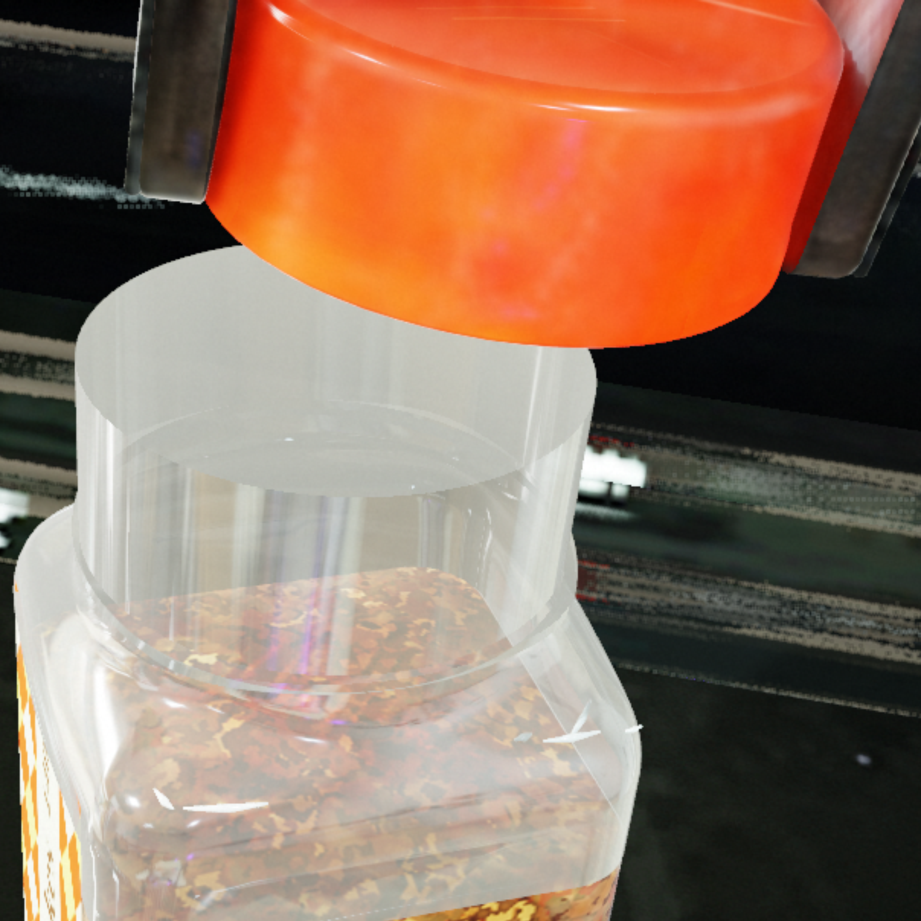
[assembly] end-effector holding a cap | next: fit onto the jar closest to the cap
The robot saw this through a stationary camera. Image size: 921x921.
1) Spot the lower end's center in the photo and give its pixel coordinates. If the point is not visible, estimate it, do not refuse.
[488, 203]

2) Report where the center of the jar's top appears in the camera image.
[337, 353]

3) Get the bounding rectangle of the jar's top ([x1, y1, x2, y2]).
[74, 239, 597, 495]

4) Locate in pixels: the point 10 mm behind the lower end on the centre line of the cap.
[509, 103]

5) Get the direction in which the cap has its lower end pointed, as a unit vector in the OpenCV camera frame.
[-0.15, 0.80, 0.58]

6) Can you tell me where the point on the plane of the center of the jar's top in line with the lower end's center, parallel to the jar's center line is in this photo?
[471, 340]

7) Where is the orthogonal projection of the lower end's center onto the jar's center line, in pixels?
[348, 214]

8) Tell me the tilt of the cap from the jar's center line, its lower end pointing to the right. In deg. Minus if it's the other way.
-5

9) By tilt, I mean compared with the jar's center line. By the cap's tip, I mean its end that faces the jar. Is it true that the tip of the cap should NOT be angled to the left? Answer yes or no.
yes

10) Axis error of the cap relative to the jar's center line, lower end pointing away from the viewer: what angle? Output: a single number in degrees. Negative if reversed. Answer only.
0

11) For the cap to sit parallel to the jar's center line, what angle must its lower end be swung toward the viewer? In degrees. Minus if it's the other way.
0

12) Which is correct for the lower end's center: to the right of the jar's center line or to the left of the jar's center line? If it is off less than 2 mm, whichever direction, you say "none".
right

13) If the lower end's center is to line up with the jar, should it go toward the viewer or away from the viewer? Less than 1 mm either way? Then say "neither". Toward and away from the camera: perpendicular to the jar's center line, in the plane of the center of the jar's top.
toward

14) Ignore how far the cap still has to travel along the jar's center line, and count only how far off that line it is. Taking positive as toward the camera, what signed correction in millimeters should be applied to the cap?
+5 mm
